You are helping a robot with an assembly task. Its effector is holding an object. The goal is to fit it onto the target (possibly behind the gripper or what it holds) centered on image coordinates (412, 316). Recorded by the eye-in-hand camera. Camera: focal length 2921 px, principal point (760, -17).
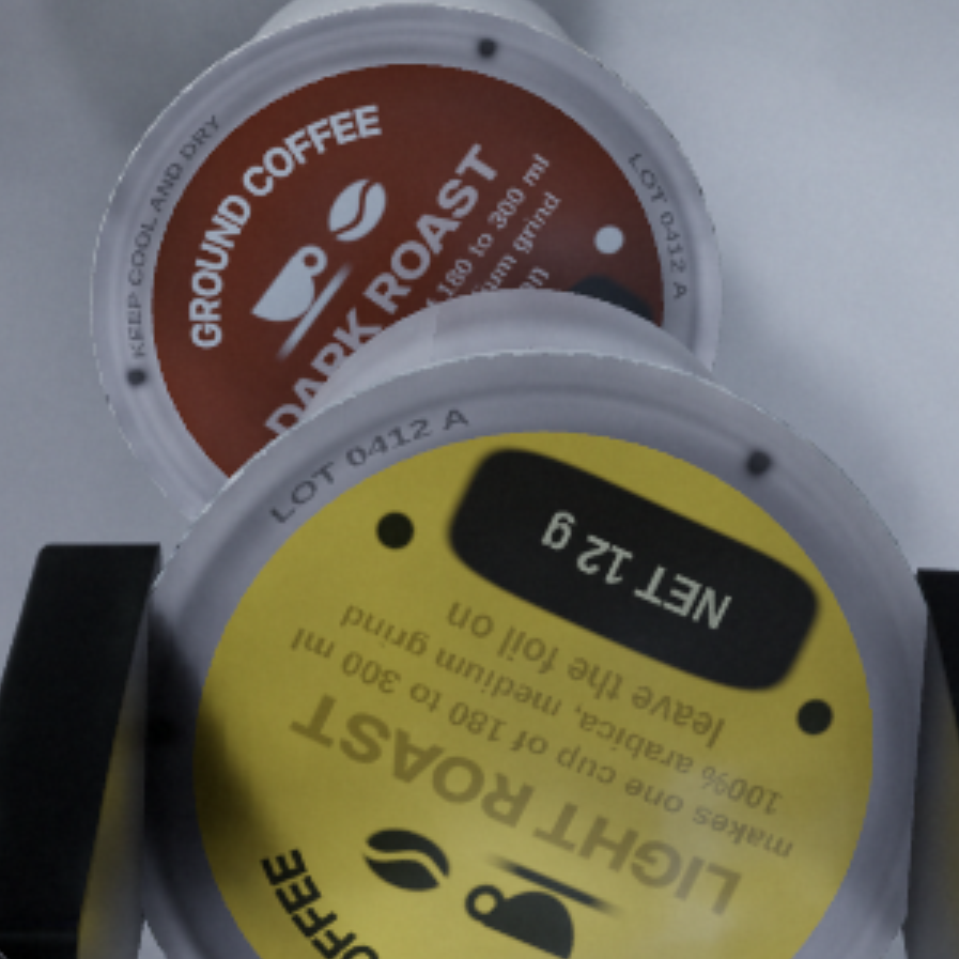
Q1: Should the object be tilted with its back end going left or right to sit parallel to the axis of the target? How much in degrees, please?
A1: 0°
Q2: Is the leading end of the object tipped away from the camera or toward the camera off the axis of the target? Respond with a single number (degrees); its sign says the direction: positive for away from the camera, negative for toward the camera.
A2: 6
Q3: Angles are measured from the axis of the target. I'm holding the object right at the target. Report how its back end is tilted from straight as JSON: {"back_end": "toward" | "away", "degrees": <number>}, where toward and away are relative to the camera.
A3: {"back_end": "toward", "degrees": 6}
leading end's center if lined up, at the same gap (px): (410, 396)
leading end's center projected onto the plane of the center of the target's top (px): (513, 437)
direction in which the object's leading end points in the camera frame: [-0.10, -0.13, 0.99]
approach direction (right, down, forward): [-0.11, -0.23, 0.97]
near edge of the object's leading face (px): (513, 284)
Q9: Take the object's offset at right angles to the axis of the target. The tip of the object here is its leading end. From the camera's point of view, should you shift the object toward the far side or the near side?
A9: The near side
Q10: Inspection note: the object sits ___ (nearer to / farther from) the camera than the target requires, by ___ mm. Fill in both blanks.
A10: Farther from, 10.7 mm
